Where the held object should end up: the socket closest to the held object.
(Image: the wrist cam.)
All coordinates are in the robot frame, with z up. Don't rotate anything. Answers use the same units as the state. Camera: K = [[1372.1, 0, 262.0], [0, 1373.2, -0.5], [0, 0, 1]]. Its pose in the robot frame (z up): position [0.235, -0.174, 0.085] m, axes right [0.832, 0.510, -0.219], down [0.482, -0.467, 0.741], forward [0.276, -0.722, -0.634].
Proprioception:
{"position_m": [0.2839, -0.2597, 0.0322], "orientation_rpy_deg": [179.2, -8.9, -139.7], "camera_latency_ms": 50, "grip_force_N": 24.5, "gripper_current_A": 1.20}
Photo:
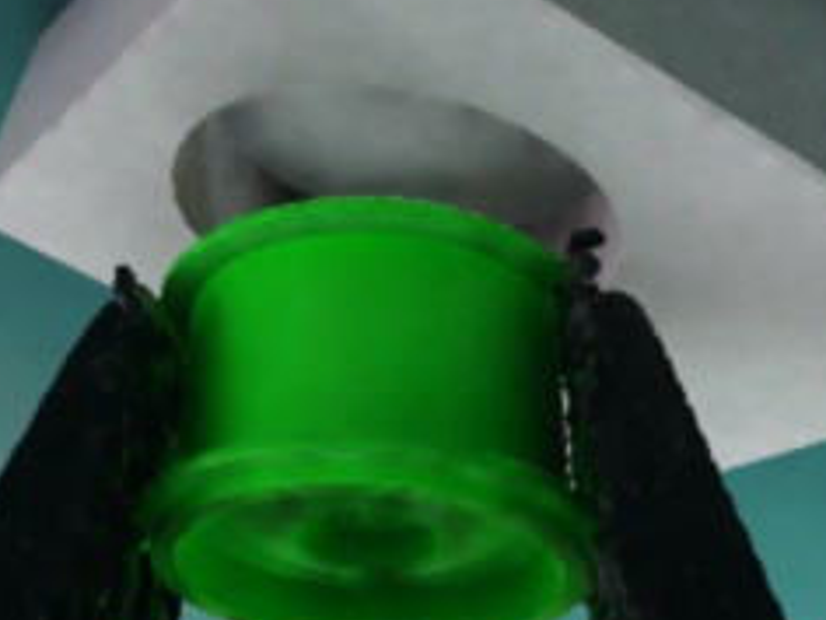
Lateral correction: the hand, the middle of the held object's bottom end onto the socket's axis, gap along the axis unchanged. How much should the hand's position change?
[0.0002, -0.0001, 0.0000]
